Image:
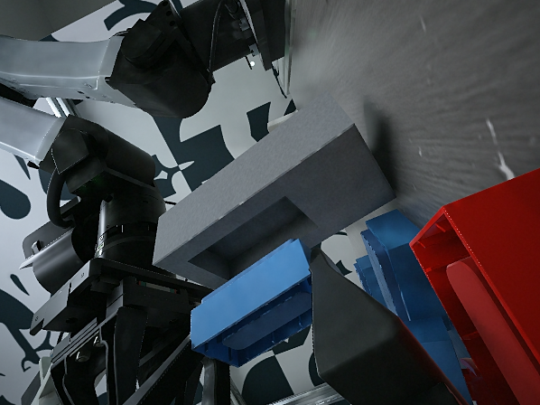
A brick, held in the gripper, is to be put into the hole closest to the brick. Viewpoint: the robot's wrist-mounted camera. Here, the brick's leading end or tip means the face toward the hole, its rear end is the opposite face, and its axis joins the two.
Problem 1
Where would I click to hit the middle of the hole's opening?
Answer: [253, 244]
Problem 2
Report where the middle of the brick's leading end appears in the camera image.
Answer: [261, 280]
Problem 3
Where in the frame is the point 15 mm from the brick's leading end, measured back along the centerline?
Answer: [266, 307]
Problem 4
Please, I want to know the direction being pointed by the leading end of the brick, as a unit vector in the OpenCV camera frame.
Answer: [-0.22, -0.57, 0.79]
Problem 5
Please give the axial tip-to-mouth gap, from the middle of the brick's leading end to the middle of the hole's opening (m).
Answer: 0.0203
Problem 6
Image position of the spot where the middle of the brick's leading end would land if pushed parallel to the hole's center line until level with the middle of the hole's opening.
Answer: [255, 248]
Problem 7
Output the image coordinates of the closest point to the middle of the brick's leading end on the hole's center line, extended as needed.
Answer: [259, 276]
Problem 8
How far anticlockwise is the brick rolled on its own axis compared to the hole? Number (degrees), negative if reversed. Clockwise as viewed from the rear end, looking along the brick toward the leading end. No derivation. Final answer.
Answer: -1
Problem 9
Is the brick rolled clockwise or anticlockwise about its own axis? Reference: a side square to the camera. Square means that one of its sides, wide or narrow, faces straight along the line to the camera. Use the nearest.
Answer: anticlockwise
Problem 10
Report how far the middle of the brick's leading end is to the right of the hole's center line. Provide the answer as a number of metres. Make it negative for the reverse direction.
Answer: +0.0004
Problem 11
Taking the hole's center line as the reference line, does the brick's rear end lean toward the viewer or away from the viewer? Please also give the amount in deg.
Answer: 7 deg toward
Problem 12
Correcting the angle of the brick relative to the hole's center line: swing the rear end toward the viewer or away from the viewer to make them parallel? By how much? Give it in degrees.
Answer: 7 deg away
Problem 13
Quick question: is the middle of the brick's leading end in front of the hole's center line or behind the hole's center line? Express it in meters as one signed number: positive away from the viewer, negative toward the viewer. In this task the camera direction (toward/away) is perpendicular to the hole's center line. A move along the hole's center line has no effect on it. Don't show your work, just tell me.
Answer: +0.0040
